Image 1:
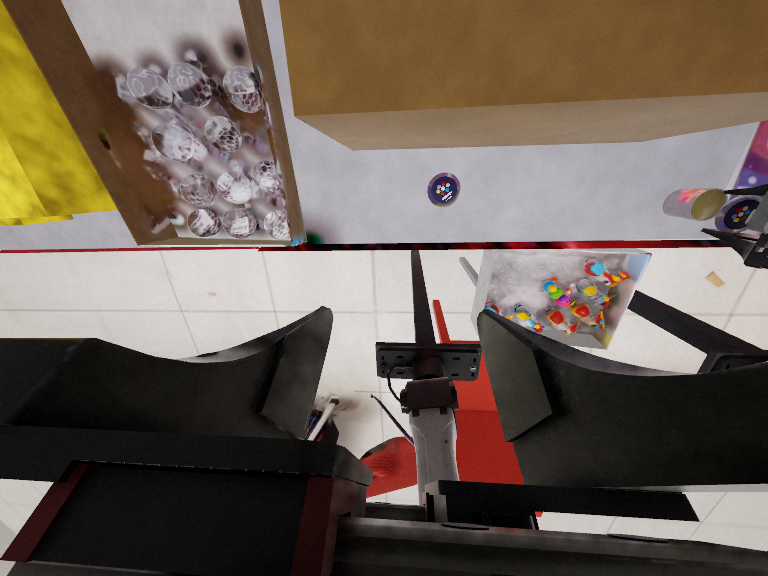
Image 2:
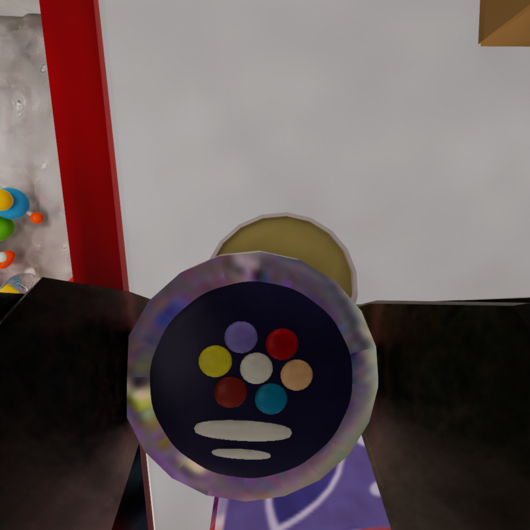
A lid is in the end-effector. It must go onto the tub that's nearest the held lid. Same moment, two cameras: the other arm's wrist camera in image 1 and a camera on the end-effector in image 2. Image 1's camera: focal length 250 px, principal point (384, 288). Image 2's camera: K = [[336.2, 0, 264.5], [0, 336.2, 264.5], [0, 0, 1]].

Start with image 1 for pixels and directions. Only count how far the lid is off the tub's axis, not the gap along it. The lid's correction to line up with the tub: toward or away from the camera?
Toward
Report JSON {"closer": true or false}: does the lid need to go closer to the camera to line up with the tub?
{"closer": true}
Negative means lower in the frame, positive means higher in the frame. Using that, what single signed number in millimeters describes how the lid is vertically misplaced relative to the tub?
-8.2 mm
